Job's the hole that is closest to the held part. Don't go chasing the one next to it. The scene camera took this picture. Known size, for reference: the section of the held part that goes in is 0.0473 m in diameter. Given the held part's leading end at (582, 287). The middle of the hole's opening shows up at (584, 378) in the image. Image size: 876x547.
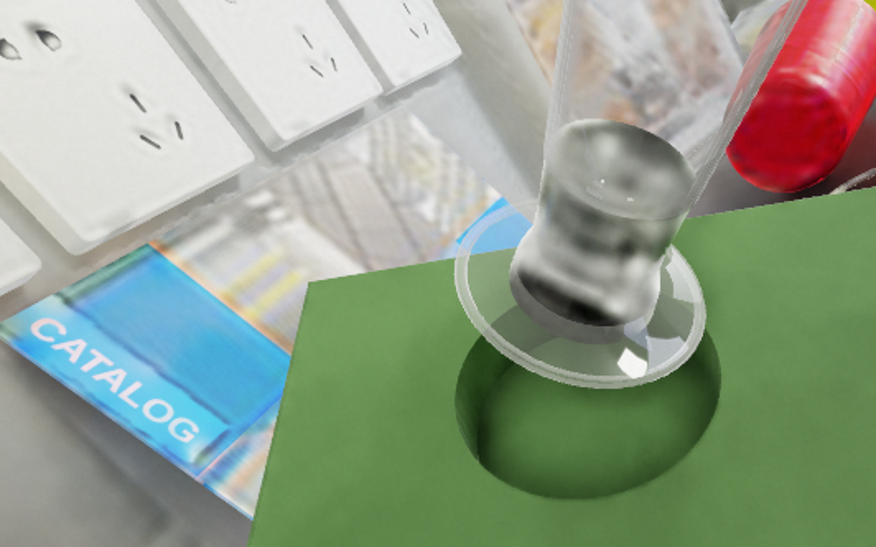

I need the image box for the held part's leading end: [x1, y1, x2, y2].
[454, 203, 703, 390]

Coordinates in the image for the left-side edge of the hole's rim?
(454, 409)

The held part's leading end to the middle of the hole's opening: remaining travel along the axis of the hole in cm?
0.98 cm

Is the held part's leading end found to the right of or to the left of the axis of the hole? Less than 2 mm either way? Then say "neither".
Right

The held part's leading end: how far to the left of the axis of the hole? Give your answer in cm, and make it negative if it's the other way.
-0.36

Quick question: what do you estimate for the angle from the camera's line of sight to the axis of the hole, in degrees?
37°

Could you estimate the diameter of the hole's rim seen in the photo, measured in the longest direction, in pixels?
269 px

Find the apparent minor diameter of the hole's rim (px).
214 px

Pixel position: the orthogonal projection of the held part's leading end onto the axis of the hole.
(575, 345)

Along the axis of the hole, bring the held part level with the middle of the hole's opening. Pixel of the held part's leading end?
(590, 322)

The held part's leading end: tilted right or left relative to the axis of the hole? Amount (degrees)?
Left, 22°

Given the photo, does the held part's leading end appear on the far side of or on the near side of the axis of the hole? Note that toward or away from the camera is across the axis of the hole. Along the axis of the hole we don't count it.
Far side

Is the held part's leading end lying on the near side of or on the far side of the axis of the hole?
Far side

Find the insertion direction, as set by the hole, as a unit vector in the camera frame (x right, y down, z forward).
[0.16, 0.57, 0.81]

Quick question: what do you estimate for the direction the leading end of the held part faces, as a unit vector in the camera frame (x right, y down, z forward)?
[-0.23, 0.58, 0.78]

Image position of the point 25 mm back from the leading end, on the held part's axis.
(620, 175)

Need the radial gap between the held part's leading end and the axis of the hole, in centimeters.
1.37 cm
